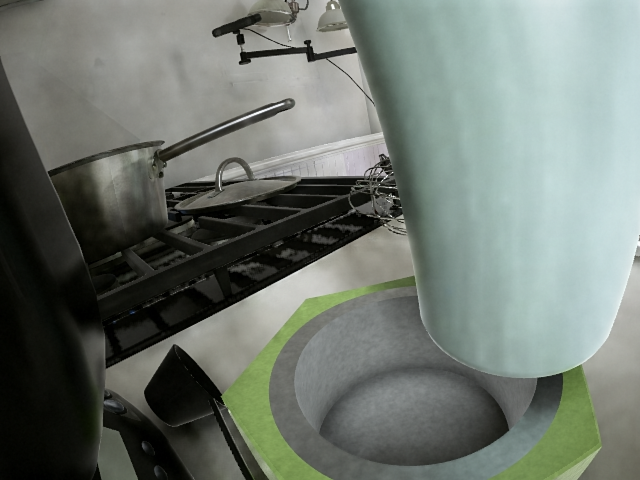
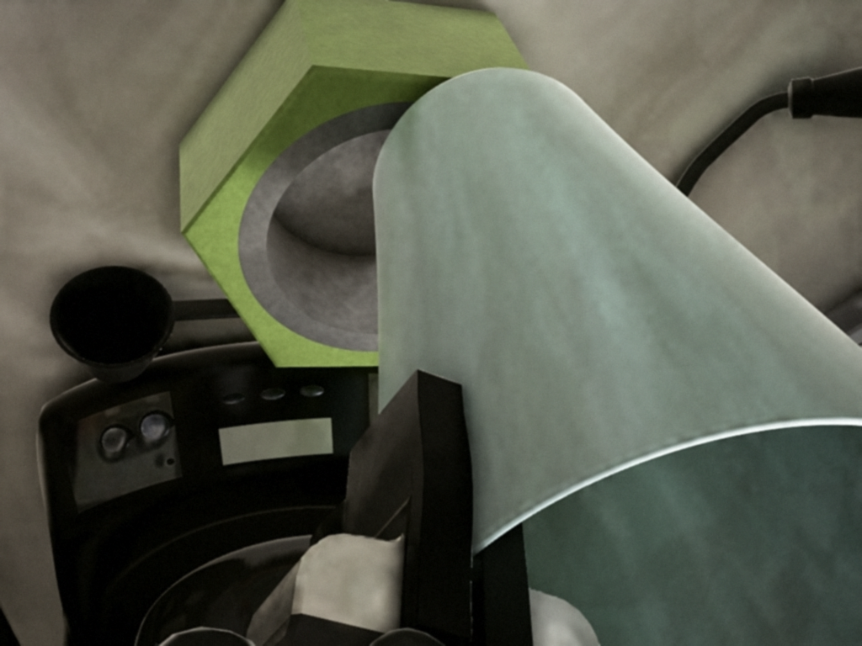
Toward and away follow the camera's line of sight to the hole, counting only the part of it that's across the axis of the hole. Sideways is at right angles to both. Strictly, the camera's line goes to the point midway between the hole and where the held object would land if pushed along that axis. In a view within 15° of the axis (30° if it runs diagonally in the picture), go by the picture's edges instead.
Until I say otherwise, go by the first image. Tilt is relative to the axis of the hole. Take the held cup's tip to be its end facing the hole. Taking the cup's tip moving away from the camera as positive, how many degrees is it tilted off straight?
-3°
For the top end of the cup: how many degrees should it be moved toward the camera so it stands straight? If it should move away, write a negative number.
+3°
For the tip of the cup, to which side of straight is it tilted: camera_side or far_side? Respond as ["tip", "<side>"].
["tip", "camera_side"]
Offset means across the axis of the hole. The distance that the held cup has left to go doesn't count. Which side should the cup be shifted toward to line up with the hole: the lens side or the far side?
the lens side
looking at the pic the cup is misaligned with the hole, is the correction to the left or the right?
to the left
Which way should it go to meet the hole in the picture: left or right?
Left
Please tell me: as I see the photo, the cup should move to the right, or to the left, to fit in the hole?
To the left
